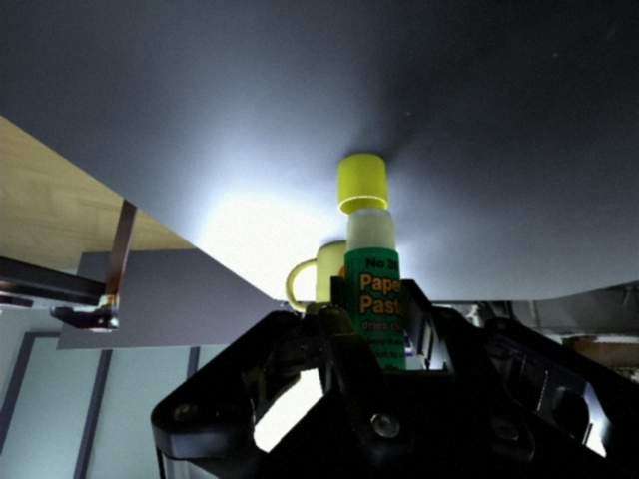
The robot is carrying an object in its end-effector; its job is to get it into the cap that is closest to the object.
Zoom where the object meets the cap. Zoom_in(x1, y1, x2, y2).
zoom_in(280, 180, 510, 410)
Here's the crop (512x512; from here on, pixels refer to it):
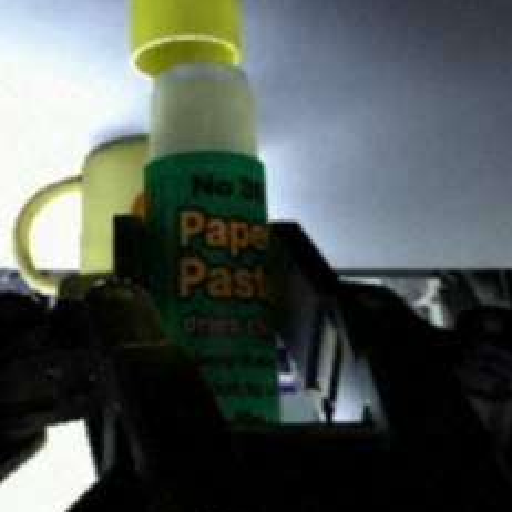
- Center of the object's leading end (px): [200, 81]
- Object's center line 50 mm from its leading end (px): [207, 272]
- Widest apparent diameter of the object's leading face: 95 px
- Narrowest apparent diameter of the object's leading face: 40 px
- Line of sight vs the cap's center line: 65°
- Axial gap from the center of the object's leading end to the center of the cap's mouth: 8.9 mm
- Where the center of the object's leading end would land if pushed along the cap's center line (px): [198, 50]
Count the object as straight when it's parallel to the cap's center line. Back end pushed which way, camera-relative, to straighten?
Away from the camera.
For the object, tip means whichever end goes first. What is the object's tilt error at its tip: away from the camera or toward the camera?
The tip is off by 2° away from the camera.
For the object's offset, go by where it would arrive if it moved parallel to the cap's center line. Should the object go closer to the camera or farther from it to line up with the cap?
Farther
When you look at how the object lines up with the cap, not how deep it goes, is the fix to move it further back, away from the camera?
Yes
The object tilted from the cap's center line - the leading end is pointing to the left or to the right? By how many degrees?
Right, 1°
